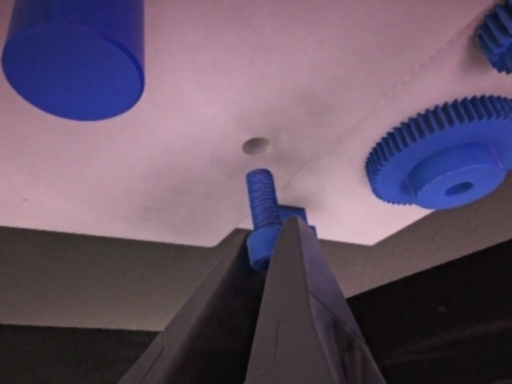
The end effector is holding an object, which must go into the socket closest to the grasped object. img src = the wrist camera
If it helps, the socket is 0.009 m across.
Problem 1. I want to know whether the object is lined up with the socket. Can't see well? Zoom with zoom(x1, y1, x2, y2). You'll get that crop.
zoom(130, 90, 310, 270)
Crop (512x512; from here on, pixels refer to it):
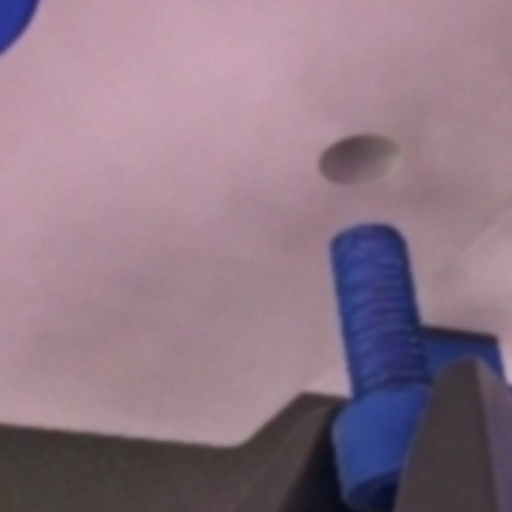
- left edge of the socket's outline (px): (319,169)
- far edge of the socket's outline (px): (364,185)
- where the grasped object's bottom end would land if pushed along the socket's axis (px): (356,175)
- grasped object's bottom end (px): (367,244)
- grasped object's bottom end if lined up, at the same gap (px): (372,231)
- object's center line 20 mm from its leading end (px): (397,413)

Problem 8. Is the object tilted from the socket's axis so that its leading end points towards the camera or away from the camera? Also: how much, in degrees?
0°
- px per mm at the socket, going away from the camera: 5.4
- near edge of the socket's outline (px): (356,137)

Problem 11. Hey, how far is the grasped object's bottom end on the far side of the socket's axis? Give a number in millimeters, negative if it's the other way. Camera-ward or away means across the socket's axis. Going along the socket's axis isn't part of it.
2.4
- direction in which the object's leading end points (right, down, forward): [-0.15, -0.85, 0.50]
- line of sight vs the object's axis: 58°

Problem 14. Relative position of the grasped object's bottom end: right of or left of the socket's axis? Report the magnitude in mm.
left, 0.7 mm
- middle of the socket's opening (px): (360,161)
